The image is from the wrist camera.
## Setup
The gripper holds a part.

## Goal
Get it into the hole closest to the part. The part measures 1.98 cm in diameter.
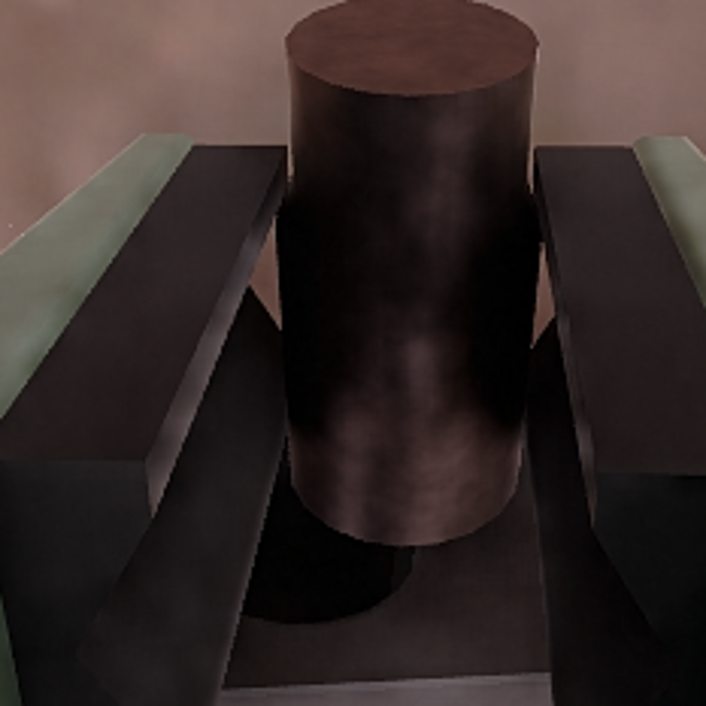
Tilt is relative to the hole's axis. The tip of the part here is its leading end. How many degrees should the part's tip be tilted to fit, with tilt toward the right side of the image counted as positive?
-4°
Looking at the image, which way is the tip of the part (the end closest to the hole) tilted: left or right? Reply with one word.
right
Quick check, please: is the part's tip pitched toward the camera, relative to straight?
Yes
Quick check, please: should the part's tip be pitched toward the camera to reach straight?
No
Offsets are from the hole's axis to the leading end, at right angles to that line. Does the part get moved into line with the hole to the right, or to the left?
left
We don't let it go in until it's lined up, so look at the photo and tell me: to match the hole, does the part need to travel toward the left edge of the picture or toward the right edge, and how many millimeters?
Toward the left edge, 9.0 mm
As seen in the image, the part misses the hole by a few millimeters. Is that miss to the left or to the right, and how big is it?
To the right, 9.0 mm
